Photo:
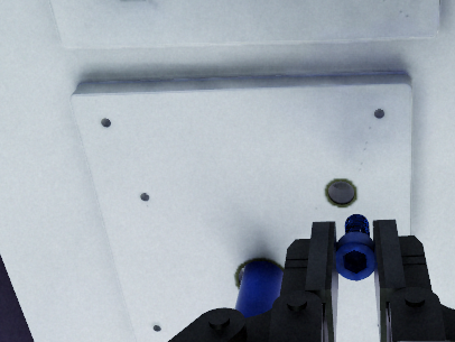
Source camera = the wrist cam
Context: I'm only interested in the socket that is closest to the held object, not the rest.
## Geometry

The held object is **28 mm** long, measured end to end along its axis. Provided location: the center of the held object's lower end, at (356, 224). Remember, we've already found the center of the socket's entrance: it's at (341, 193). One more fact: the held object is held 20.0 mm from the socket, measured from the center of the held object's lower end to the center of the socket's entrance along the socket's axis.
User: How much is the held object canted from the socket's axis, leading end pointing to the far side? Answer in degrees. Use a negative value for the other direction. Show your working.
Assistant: If it were straight, the held object would be seen about 33° from end-on
It's seen about 22° from end-on
Its back end leans 33 - 22 = 11° to the near side, so its leading end points to the far side
Answer: 11

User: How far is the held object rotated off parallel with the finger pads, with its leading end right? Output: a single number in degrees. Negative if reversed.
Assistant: 1

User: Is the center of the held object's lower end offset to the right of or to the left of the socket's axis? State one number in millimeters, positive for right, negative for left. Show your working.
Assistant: Leading end at (356, 224), socket at (341, 193)
Gap along the axis ≈ 20.0 mm
Pushed straight in, it lands at (357, 192)
Its miss has a component of 15.9 px right
Scale that way ≈ 2.88 px/mm
Offset = 15.9 / 2.88 = 5.5 mm
Answer: 5.5
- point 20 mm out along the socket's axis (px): (339, 224)
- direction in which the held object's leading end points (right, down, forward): [0.04, -0.41, 0.91]
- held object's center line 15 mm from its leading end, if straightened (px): (356, 251)
